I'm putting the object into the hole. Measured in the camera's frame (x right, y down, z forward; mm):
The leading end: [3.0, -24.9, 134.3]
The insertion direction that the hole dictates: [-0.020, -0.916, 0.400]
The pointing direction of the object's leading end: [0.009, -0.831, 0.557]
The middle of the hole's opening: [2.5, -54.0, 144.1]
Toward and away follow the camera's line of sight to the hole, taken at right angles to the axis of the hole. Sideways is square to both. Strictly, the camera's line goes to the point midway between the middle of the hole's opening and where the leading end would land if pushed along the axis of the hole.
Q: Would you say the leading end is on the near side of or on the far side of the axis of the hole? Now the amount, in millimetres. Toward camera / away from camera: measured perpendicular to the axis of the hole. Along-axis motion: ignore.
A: far side, 2.6 mm

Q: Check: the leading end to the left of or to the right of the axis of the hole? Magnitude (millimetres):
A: left, 0.2 mm

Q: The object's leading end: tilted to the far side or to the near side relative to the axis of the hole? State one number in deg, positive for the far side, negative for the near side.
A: 10

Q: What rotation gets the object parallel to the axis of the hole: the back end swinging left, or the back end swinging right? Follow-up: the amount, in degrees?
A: right, 1°
